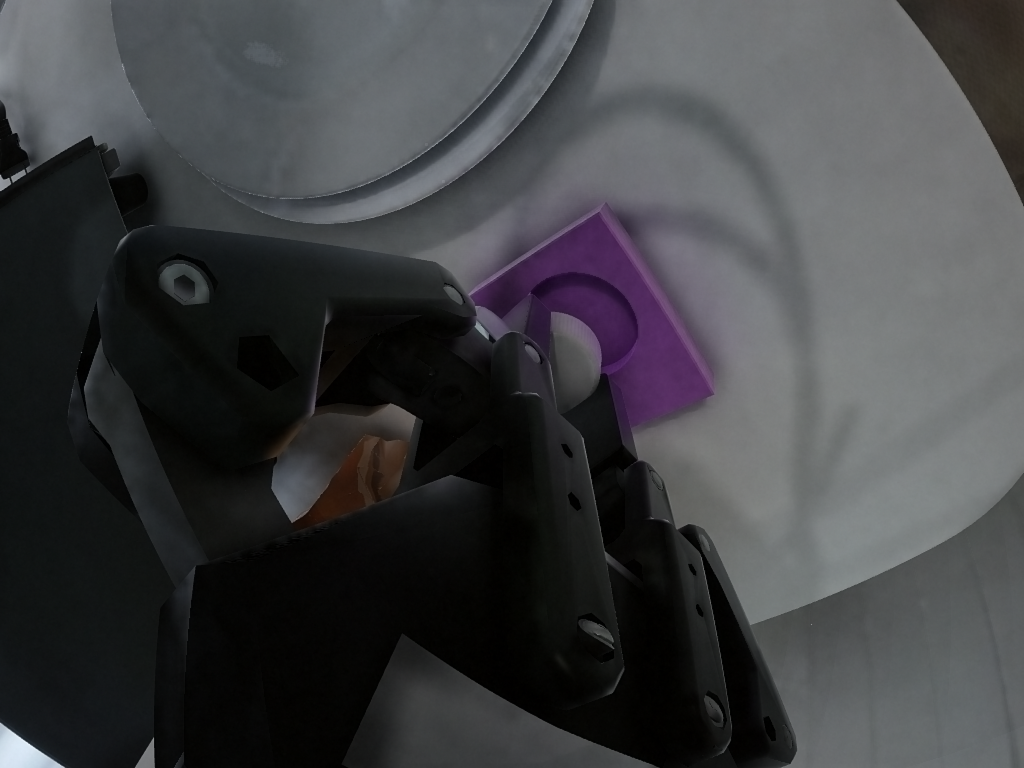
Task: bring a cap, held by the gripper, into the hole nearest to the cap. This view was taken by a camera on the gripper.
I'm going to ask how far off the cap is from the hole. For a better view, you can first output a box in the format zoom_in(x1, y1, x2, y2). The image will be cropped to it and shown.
zoom_in(410, 160, 690, 440)
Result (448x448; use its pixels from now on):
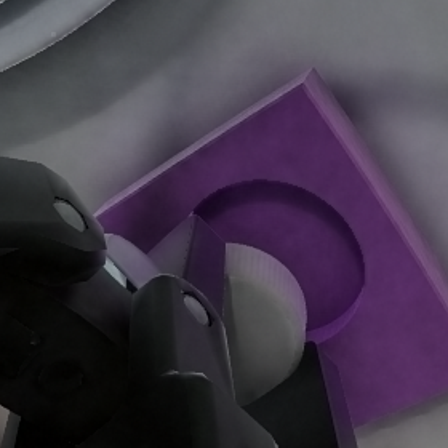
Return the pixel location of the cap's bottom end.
(225, 314)
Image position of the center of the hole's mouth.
(269, 269)
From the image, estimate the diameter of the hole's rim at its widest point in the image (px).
192 px
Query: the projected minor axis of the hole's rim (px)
165 px
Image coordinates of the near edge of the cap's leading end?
(255, 247)
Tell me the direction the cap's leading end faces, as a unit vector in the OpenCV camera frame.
[0.11, -0.56, 0.82]
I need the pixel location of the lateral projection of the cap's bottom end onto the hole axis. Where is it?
(263, 282)
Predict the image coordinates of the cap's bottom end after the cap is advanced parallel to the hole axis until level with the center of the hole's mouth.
(232, 301)
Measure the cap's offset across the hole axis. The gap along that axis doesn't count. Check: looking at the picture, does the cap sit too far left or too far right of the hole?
Too far left
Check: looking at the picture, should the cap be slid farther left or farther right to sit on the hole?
Farther right
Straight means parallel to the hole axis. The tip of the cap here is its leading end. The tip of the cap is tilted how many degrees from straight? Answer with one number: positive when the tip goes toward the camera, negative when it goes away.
-5°
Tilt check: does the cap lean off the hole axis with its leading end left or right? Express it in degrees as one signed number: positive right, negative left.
-11
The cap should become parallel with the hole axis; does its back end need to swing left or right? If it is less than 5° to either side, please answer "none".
Left
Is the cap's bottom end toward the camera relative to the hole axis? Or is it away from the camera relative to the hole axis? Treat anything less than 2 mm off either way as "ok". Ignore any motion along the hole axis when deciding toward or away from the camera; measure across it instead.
Away
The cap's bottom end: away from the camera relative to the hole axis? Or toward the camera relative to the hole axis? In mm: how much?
Away, 9.5 mm
